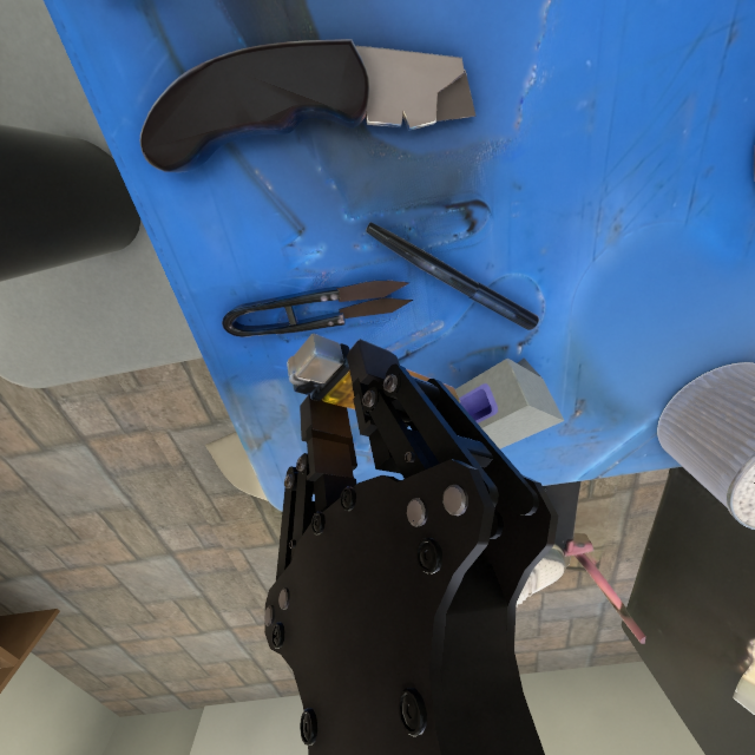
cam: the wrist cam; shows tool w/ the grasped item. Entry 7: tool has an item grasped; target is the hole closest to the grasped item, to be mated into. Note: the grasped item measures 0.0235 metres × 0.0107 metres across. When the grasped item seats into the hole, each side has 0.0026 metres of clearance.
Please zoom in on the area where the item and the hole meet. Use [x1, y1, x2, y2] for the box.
[180, 290, 490, 600]
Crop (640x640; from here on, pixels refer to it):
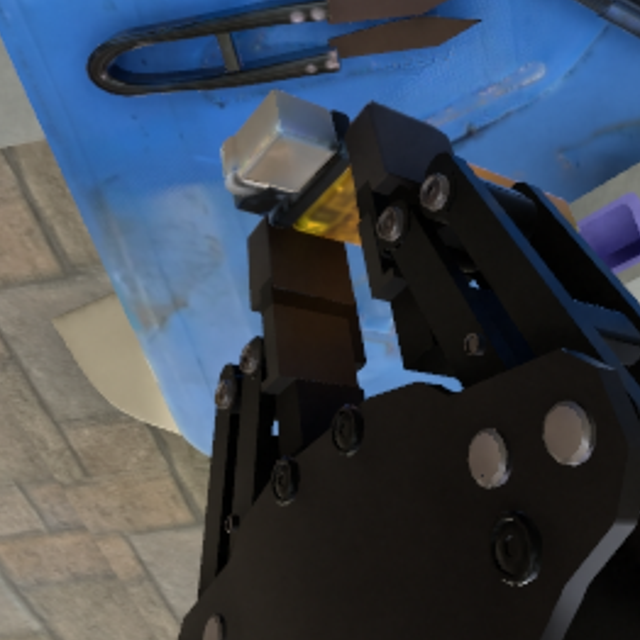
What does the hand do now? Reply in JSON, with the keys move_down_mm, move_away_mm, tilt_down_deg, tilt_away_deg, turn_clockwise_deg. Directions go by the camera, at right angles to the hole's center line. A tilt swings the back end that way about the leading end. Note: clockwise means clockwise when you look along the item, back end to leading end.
{"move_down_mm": -2.9, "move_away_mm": 9.2, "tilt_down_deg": 0, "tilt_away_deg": -2, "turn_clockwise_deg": 6}
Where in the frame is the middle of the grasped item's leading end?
(540, 242)
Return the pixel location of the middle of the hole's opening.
(594, 248)
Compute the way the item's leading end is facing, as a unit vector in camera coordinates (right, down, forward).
[0.74, 0.25, 0.63]
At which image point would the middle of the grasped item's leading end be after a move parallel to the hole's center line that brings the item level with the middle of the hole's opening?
(618, 267)
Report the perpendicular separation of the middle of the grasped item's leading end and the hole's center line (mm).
9.7 mm
